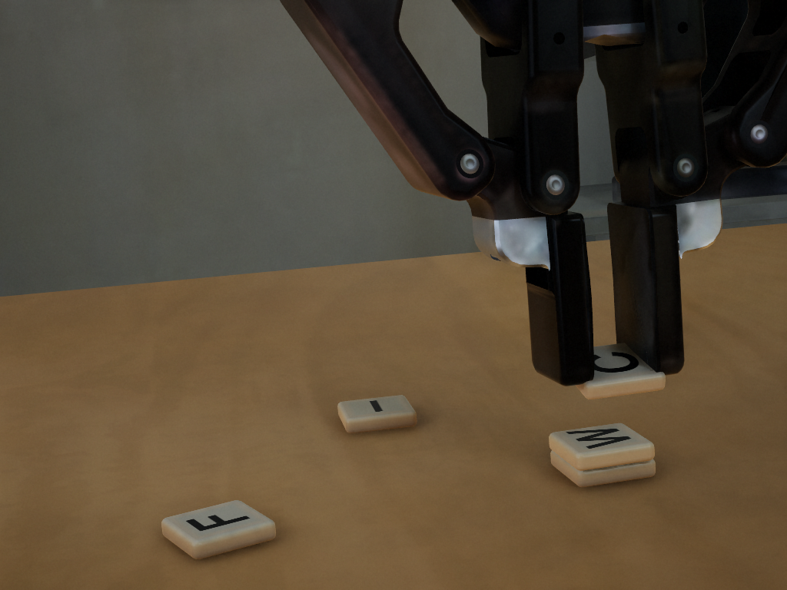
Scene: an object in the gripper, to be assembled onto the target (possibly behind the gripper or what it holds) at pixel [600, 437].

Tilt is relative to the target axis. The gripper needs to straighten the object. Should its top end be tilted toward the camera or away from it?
away
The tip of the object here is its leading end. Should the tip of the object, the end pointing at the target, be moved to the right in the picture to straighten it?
Yes
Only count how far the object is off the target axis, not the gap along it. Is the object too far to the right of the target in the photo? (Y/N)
Y
